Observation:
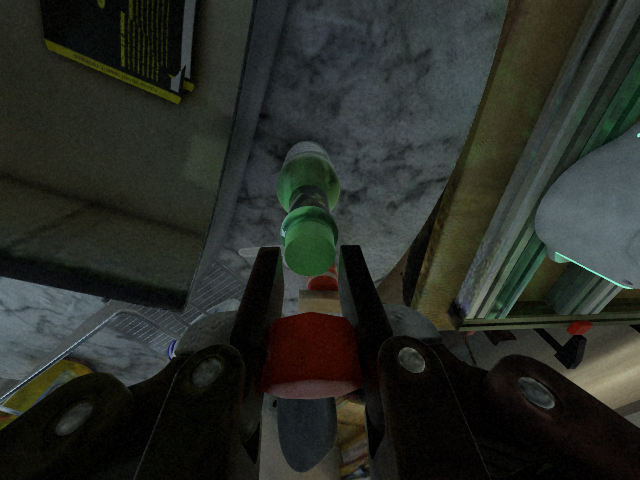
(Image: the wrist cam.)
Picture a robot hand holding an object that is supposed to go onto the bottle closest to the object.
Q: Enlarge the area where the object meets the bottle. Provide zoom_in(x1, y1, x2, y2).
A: zoom_in(180, 190, 470, 480)
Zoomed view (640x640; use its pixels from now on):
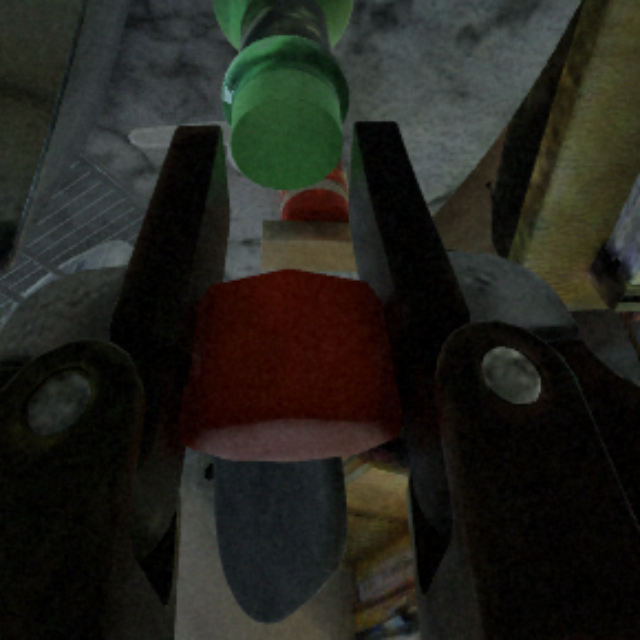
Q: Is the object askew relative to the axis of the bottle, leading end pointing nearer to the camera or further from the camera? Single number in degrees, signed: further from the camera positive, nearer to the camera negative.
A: -15
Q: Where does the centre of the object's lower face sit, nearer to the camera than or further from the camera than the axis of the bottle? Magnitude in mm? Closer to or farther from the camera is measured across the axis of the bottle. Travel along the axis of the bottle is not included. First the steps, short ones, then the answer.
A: Leading end at (290, 314), bottle at (287, 147)
Gap along the axis ≈ 37.8 mm
Pushed straight on, it lands at (286, 140)
Its miss has a component of 6.6 px nearer to the camera
Scale that way ≈ 4.28 px/mm
Offset = 6.6 / 4.28 = 1.5 mm
Answer: Nearer, 1.5 mm
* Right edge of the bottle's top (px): (344, 145)
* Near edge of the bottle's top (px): (285, 97)
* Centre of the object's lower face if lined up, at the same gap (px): (291, 322)
